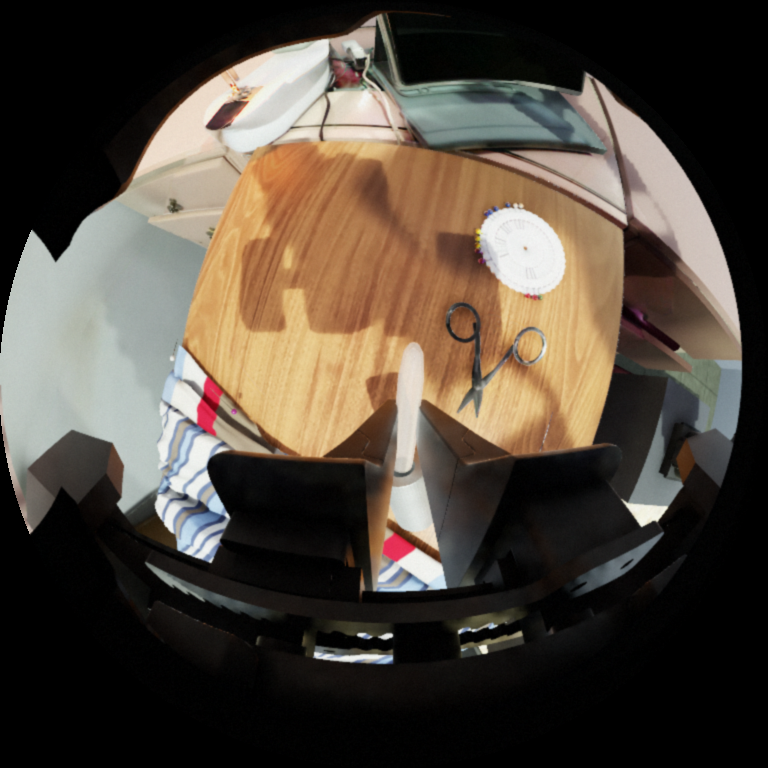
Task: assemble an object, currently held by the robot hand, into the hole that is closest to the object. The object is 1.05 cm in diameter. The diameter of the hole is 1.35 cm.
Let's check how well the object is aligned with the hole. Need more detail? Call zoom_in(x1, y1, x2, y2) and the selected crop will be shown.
zoom_in(340, 380, 450, 490)
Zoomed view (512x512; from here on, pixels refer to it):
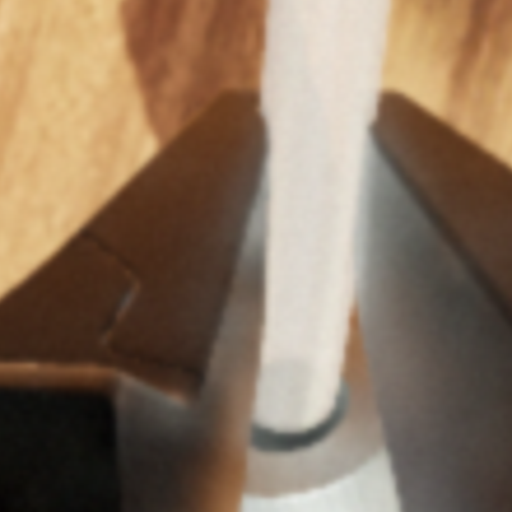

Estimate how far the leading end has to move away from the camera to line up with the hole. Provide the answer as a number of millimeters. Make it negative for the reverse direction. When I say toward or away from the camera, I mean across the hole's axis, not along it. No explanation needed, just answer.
0

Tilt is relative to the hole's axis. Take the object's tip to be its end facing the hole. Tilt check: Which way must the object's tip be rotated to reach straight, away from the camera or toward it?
The tip must be rotated 12° toward the camera.

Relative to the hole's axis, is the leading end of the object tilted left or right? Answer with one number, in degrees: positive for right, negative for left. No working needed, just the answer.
-13

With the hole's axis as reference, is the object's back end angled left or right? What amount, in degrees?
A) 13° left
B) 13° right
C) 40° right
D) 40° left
B
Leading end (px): (286, 390)
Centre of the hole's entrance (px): (287, 404)
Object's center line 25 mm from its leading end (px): (304, 241)
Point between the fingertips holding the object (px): (297, 145)
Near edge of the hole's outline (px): (301, 449)
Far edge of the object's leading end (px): (277, 351)
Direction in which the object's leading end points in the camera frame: [-0.01, 0.77, 0.64]
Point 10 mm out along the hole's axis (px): (268, 341)
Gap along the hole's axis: 2 mm
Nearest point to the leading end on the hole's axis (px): (283, 391)
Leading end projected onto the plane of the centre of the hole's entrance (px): (290, 404)
